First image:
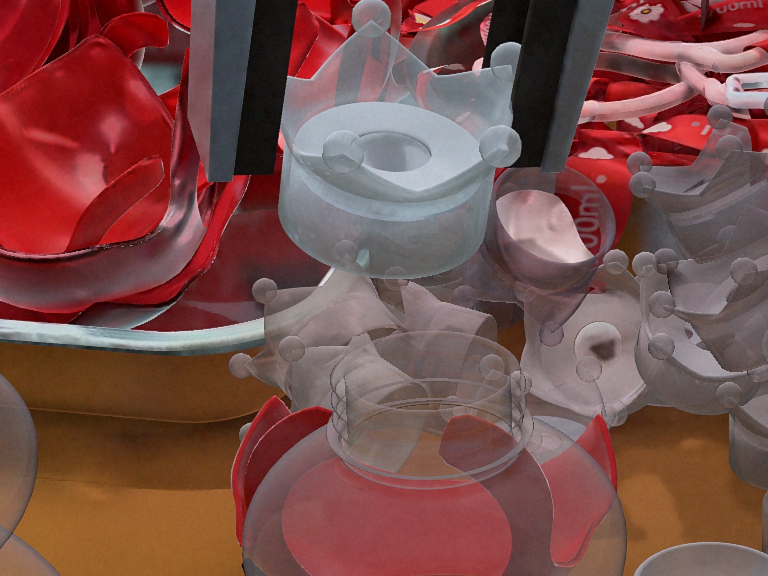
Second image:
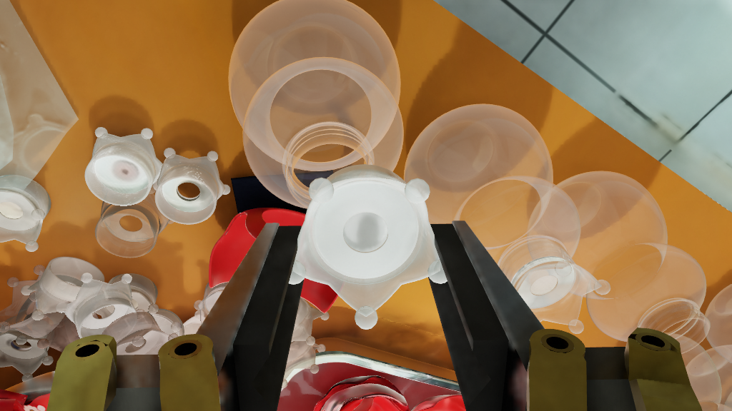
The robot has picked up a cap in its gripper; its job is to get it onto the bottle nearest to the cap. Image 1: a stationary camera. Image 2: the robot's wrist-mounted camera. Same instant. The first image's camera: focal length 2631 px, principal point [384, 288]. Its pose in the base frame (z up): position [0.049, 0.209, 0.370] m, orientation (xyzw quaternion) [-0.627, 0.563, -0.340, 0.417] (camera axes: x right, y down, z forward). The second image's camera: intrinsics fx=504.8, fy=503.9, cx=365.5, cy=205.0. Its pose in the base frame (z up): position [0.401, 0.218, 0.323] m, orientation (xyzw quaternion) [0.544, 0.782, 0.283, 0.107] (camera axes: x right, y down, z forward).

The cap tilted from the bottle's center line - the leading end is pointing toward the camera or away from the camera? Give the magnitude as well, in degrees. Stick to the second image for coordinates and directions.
15 degrees away
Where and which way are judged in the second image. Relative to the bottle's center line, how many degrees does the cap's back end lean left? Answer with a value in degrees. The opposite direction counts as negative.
3
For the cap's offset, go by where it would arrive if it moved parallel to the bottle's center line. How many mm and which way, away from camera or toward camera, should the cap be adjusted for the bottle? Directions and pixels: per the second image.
4.0 mm away from the camera.
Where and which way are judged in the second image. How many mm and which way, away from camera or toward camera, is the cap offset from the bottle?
4.0 mm toward the camera.
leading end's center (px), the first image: [382, 217]
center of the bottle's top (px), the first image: [425, 369]
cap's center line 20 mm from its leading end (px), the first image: [393, 127]
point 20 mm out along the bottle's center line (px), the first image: [421, 275]
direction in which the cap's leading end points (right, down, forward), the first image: [-0.11, 0.79, 0.60]
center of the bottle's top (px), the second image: [331, 179]
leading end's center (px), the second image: [363, 216]
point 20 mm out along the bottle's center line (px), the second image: [336, 205]
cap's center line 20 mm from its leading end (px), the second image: [366, 239]
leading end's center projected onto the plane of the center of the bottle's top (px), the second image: [352, 166]
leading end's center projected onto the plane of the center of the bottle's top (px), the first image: [390, 388]
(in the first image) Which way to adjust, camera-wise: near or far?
Far.
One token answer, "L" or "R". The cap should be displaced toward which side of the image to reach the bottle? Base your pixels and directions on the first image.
R
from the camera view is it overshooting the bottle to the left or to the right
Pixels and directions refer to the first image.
to the left
